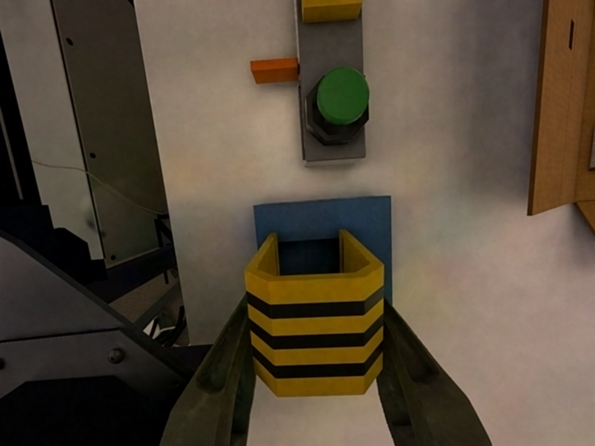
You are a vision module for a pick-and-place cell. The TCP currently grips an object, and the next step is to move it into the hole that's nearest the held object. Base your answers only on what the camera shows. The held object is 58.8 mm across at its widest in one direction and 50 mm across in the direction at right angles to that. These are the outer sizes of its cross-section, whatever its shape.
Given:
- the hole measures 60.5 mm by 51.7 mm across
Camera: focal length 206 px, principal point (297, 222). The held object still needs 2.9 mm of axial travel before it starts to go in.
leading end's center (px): (309, 261)
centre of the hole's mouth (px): (310, 270)
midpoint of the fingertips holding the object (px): (311, 276)
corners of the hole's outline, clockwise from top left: (271, 242), (345, 237), (348, 297), (276, 302)
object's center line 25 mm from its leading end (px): (310, 274)
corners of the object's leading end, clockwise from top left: (270, 232), (345, 229), (346, 288), (275, 291)
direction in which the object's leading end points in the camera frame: [0.02, -0.16, 0.99]
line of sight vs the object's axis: 20°
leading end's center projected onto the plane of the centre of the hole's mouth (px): (309, 260)
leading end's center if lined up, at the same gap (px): (310, 271)
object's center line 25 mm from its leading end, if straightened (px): (311, 272)
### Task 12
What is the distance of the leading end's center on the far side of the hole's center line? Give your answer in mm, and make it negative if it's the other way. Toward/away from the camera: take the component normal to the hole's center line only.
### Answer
-9
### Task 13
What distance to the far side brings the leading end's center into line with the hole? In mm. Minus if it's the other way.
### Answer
9
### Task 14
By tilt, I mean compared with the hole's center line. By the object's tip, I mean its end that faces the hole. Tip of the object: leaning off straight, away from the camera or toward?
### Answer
Toward
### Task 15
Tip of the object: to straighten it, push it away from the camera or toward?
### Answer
Away
